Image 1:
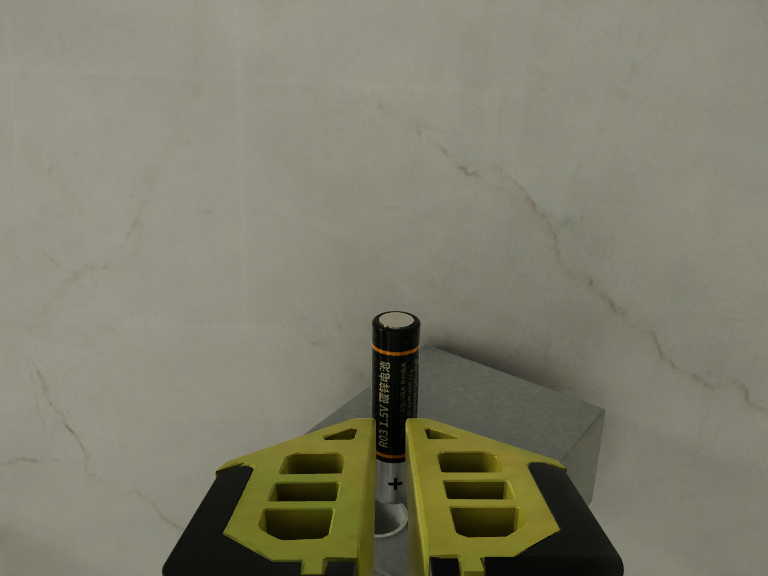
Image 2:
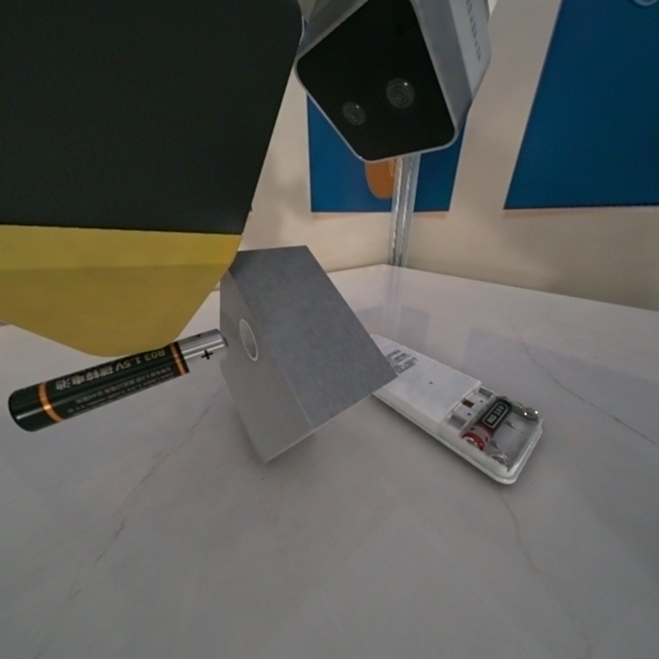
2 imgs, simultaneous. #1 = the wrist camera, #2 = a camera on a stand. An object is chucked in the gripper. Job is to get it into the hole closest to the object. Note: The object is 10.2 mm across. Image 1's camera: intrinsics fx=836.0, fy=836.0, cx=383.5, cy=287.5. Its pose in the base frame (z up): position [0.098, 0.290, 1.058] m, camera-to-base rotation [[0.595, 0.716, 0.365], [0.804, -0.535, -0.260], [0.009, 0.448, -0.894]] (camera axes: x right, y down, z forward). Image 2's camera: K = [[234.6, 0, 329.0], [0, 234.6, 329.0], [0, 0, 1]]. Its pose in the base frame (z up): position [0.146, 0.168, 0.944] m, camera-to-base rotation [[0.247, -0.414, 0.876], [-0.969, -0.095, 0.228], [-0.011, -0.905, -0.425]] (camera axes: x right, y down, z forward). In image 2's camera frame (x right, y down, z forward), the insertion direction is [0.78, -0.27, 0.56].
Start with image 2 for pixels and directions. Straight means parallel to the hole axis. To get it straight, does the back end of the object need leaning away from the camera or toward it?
Toward the camera

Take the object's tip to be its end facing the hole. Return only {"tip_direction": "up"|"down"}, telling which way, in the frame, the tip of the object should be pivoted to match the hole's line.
{"tip_direction": "down"}

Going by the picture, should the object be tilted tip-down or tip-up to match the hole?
tip-down

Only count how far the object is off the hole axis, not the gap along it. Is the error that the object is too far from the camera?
Yes

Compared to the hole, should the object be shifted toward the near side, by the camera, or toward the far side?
Toward the near side, 3 mm.
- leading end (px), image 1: [392, 495]
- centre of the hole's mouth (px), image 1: [377, 515]
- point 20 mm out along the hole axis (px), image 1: [377, 445]
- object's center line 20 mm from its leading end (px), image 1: [393, 420]
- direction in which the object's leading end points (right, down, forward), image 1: [-0.02, 0.92, 0.40]
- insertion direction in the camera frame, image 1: [-0.01, 0.89, 0.45]
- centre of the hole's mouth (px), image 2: [248, 340]
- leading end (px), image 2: [226, 341]
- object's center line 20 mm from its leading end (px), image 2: [153, 367]
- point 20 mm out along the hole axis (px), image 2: [178, 361]
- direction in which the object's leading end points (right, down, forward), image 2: [0.78, -0.32, 0.53]
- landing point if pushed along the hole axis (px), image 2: [244, 336]
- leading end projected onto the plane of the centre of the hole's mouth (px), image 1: [391, 515]
